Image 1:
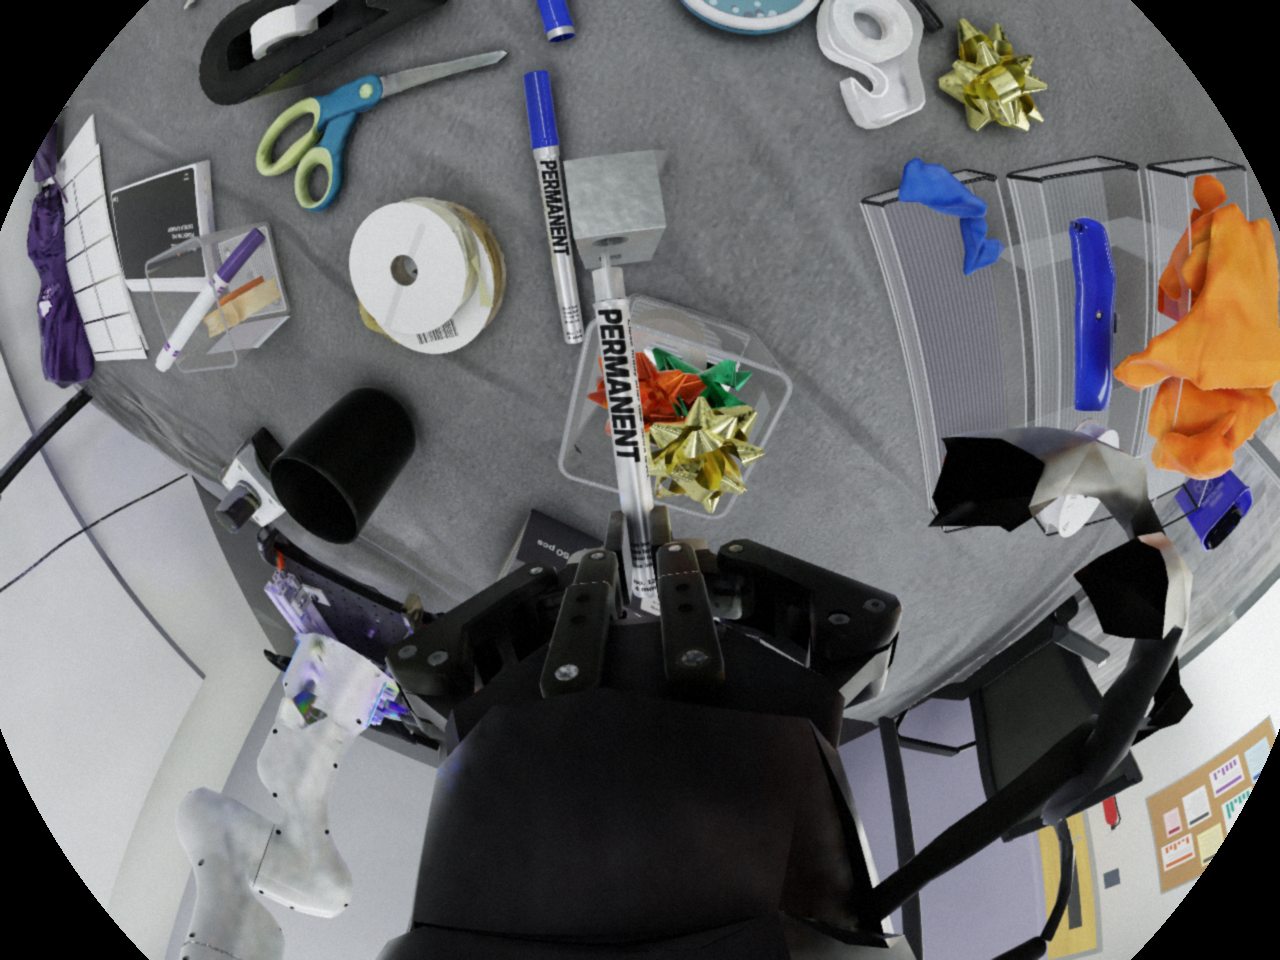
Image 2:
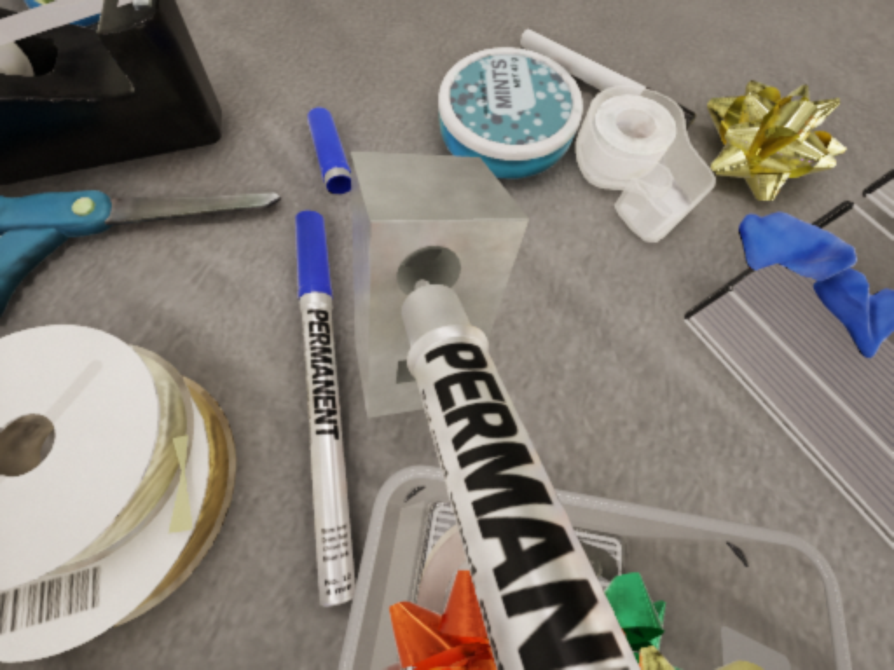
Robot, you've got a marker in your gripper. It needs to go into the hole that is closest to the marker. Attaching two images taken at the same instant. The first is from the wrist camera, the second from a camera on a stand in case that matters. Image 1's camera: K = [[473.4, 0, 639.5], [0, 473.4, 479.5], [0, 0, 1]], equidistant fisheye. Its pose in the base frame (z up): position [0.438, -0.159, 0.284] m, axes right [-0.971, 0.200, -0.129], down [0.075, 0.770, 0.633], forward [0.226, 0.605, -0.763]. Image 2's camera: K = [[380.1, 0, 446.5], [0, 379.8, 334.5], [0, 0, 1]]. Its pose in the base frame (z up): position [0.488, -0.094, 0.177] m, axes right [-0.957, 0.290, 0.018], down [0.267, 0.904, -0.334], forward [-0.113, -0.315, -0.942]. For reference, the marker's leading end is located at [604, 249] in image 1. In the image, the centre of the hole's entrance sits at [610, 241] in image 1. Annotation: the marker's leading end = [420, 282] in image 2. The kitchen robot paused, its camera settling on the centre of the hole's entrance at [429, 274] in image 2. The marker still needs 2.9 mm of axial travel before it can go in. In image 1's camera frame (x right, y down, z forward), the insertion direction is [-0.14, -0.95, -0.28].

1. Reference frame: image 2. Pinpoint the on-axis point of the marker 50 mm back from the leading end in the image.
[514, 532]
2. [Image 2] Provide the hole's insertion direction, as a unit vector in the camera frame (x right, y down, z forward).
[-0.28, -0.72, 0.64]
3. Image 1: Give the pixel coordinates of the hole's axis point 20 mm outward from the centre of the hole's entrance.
[617, 291]
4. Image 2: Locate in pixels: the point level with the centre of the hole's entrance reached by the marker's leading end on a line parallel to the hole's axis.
[417, 274]
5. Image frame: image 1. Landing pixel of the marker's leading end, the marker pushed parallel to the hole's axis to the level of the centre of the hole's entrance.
[603, 242]
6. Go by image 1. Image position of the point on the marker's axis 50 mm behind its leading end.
[620, 378]
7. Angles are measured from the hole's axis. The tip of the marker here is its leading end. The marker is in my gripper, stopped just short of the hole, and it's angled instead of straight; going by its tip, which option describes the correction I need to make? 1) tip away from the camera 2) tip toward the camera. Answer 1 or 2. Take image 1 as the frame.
2
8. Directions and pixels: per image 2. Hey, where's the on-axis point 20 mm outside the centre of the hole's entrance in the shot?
[456, 342]
